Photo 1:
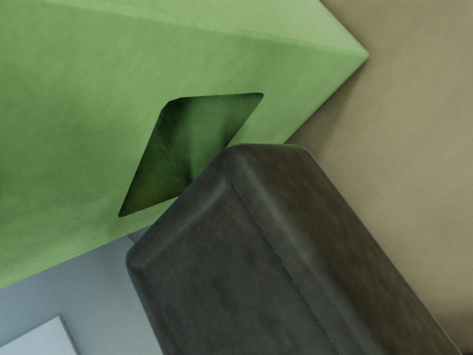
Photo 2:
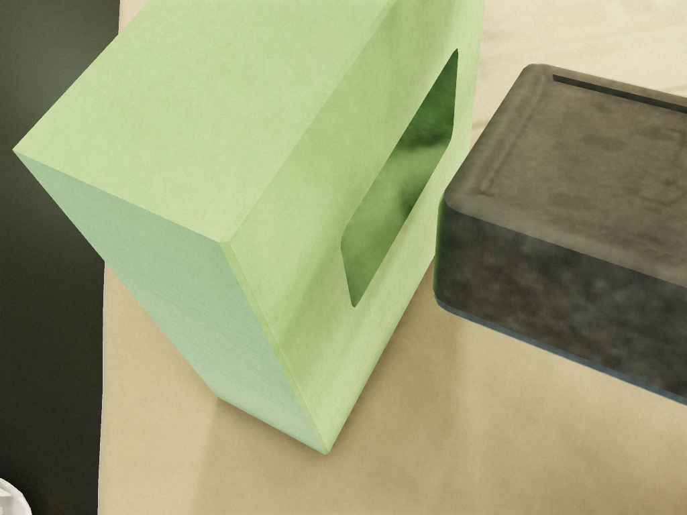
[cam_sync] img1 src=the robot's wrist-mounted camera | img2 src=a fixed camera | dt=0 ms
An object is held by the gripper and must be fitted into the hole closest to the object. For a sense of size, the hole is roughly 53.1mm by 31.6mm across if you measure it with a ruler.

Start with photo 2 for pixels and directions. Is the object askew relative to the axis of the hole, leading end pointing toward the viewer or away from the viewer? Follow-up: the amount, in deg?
2° away
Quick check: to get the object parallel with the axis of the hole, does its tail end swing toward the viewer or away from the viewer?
Away
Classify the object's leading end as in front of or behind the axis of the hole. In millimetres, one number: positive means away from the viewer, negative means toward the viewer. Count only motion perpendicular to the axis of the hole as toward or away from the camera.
0
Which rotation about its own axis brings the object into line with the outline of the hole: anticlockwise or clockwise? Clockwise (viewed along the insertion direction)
Anticlockwise
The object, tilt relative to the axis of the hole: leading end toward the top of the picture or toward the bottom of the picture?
Down
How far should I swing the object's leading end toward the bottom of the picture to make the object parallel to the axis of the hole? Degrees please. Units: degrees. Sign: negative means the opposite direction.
-3
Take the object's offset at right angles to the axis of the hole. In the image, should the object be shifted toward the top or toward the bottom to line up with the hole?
Toward the bottom
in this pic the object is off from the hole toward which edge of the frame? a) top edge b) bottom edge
a
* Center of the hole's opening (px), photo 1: (184, 161)
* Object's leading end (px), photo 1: (206, 197)
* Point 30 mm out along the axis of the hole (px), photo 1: (240, 250)
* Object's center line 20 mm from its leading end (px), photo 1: (246, 267)
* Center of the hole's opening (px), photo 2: (405, 180)
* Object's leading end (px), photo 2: (476, 177)
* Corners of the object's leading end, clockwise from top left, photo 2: (525, 58), (507, 162), (425, 300), (433, 198)
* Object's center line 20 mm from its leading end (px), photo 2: (572, 206)
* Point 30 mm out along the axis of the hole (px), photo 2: (539, 230)
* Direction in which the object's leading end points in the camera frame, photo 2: [-0.87, -0.33, 0.35]
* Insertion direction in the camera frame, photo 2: [-0.88, -0.37, 0.31]
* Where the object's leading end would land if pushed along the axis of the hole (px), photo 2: (414, 154)
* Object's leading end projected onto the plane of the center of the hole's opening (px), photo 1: (179, 155)
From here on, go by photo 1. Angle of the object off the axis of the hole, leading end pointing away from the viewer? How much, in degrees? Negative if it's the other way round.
3
